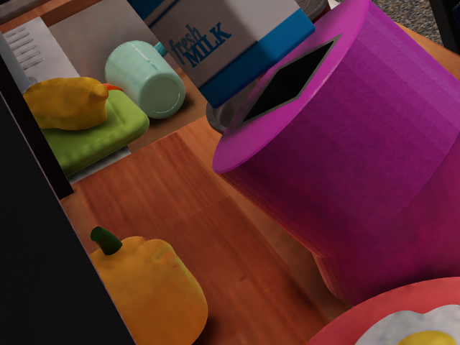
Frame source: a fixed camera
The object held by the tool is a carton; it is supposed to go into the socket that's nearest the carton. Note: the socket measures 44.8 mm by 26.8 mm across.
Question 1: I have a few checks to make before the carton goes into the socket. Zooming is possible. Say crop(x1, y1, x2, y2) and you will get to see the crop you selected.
crop(150, 0, 410, 260)
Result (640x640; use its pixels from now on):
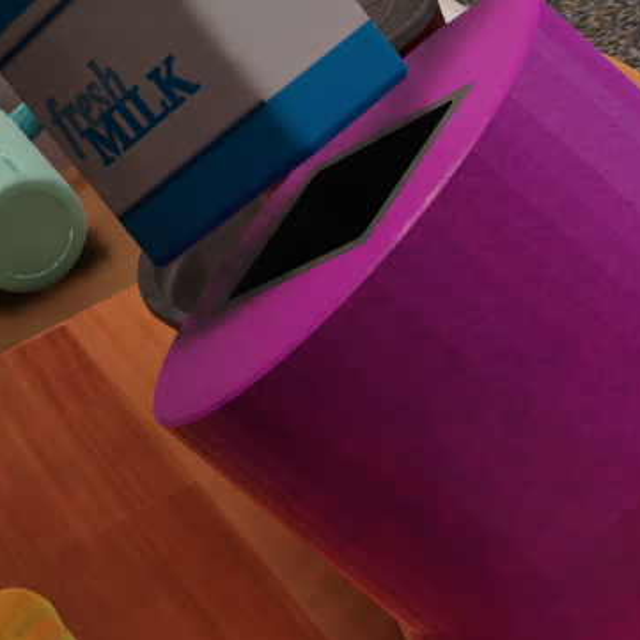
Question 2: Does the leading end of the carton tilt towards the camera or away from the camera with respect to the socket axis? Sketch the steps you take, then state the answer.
If it were straight, the carton would be seen about 79° from end-on
It's seen about 89° from end-on
Its back end leans 89 - 79 = 10° away from the camera, so its leading end points towards the camera
Answer: towards
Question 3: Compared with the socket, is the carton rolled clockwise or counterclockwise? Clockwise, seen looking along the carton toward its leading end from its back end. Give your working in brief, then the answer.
Across its leading end, its midline runs from (231, 218) to (333, 133)
Matched to the socket, that would run from (222, 224) to (342, 126)
So it's rolled about 13° counterclockwise
Answer: counterclockwise
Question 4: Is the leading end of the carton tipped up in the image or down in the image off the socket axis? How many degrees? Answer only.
11 degrees down
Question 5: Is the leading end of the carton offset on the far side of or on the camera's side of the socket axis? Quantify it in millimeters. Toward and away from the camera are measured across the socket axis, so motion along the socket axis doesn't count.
1.5 mm to the far side
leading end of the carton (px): (283, 175)
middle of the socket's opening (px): (336, 203)
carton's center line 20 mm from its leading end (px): (198, 68)
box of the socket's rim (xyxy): [226, 97, 456, 301]
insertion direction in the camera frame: [0.75, 0.62, 0.23]
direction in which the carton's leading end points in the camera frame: [0.62, 0.78, 0.07]
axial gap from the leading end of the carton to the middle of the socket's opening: 8.5 mm
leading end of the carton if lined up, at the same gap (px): (294, 166)
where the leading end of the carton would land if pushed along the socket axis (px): (326, 212)
